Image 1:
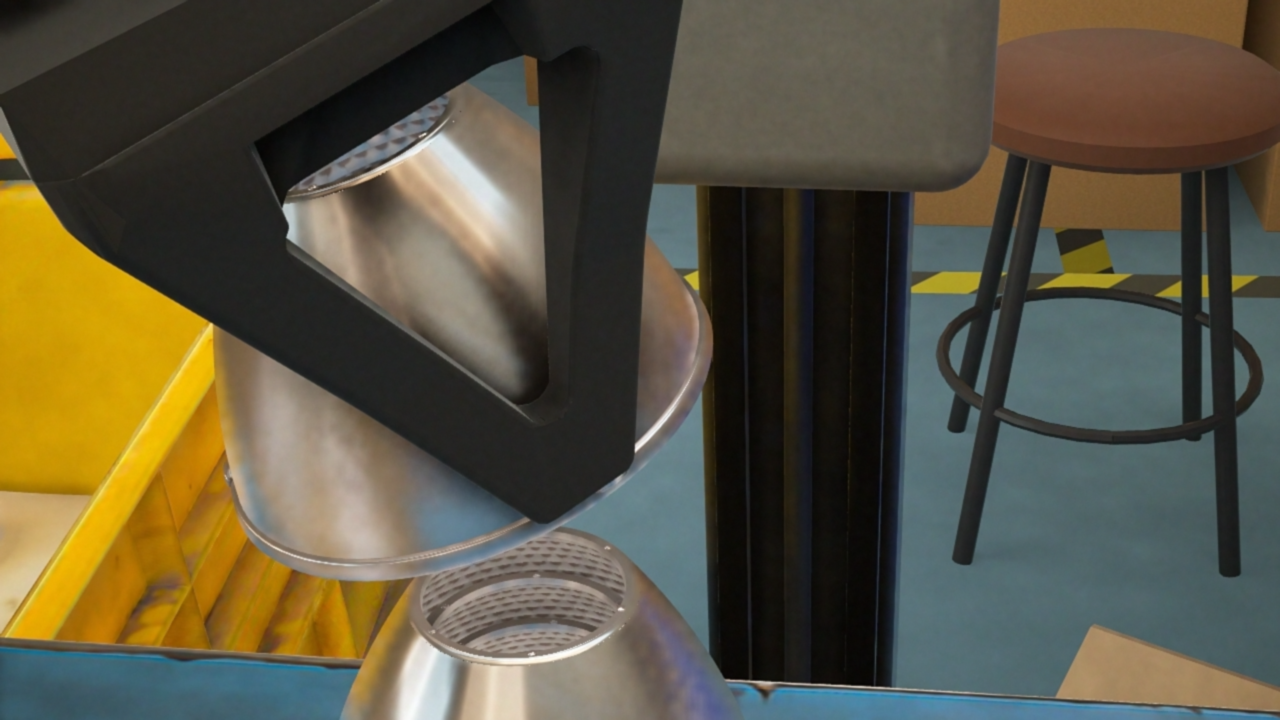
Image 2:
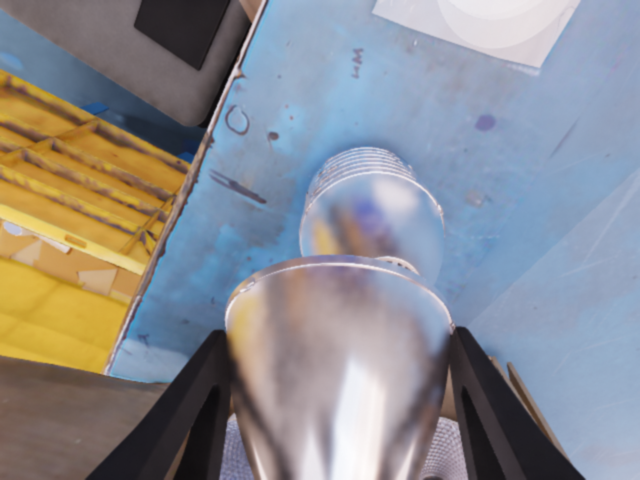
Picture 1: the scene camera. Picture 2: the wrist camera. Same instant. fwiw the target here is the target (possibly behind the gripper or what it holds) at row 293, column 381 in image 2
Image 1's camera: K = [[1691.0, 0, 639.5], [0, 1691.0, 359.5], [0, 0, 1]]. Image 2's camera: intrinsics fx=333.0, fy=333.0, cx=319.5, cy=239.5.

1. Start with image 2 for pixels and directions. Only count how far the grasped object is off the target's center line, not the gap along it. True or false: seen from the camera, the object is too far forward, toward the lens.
True

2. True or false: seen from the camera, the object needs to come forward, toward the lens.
False

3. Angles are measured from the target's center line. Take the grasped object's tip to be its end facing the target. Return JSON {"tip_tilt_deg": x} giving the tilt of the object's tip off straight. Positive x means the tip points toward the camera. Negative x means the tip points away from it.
{"tip_tilt_deg": 16.1}

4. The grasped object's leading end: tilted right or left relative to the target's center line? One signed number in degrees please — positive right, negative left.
+3.1

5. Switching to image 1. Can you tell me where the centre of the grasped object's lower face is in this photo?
[471, 403]

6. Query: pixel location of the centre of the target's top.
[523, 588]

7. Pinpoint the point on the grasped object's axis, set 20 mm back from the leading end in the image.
[418, 288]

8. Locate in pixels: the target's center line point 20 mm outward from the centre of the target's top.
[511, 465]

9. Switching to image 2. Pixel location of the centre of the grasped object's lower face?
[336, 330]

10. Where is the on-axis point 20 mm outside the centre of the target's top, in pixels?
[389, 330]

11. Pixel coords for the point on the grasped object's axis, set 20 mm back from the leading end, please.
[335, 393]

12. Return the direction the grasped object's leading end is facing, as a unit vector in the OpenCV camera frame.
[0.05, -0.69, 0.72]

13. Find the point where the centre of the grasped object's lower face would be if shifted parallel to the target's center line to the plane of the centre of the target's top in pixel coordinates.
[336, 292]

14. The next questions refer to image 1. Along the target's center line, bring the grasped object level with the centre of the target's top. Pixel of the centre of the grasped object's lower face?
[484, 526]

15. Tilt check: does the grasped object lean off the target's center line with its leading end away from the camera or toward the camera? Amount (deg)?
3.7 deg away

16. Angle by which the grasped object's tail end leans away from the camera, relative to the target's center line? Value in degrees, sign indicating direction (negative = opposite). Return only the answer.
-3.7
